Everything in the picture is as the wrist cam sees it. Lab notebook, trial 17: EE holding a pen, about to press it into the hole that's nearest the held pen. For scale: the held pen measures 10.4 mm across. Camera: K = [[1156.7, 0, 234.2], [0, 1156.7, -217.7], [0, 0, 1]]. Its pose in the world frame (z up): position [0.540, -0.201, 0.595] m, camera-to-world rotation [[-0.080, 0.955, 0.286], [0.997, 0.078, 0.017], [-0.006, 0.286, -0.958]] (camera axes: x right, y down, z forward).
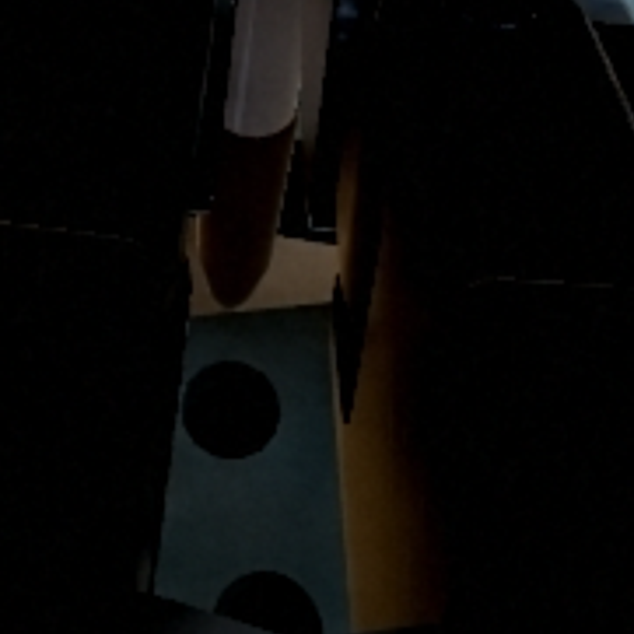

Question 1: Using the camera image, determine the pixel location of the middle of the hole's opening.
(230,408)
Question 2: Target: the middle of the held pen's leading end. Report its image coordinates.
(228,302)
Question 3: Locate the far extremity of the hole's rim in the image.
(236,360)
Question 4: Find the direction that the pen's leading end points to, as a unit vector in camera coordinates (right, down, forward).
[-0.07, 0.85, 0.52]
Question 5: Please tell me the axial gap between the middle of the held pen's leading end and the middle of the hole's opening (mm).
22 mm
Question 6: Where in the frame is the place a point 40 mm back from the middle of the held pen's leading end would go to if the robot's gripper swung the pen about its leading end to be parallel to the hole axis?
(257,61)
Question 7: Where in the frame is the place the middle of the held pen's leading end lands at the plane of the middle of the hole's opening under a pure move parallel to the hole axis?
(216,405)
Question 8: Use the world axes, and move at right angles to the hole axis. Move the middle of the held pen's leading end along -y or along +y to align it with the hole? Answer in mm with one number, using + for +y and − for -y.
+2
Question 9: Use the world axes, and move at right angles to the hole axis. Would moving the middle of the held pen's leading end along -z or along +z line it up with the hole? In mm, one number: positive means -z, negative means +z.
0
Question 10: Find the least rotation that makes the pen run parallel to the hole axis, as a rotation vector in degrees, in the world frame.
[0, 0, 0]
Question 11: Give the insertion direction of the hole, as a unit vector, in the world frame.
[0.97, 0.00, -0.25]
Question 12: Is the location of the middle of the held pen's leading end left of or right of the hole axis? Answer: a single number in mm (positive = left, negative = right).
+2
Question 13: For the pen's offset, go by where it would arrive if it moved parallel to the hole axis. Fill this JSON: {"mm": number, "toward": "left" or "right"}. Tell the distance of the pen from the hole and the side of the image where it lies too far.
{"mm": 2, "toward": "left"}
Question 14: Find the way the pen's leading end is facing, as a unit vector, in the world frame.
[0.97, 0.00, -0.25]
